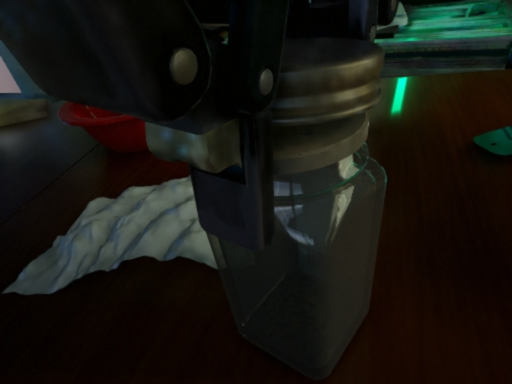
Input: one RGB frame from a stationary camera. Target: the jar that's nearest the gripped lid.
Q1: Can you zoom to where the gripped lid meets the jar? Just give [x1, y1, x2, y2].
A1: [120, 0, 420, 300]
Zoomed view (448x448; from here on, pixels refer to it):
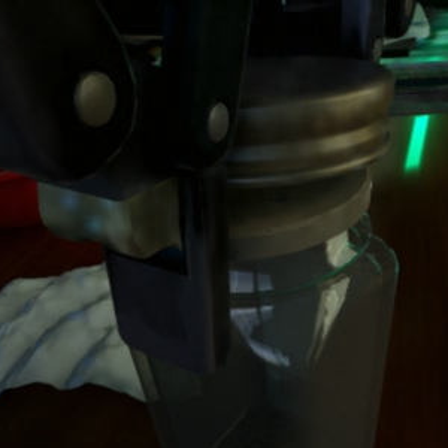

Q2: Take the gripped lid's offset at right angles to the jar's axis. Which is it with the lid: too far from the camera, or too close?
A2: Too far from the camera, 4 mm.

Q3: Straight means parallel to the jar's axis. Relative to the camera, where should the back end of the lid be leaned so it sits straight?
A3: Toward the camera

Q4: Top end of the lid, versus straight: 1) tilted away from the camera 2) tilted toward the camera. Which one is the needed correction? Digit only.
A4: 2

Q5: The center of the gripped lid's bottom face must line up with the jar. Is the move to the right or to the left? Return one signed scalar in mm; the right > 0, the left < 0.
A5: -1

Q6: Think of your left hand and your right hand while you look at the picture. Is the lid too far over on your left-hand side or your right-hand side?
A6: It's too far over on the right-hand side.

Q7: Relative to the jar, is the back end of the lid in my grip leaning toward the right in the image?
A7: Yes

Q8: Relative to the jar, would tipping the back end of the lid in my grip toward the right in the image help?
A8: No

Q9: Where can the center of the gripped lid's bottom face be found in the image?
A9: (251,144)

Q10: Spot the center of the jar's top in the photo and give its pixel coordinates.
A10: (248,179)

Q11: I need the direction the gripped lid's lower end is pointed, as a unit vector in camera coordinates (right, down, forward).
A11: [0.07, 0.85, 0.53]

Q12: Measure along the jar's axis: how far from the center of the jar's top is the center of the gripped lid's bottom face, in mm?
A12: 5 mm

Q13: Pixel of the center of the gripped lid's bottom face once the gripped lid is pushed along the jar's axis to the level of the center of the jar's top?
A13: (253,170)

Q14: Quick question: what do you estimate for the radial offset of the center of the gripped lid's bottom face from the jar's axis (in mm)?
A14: 4
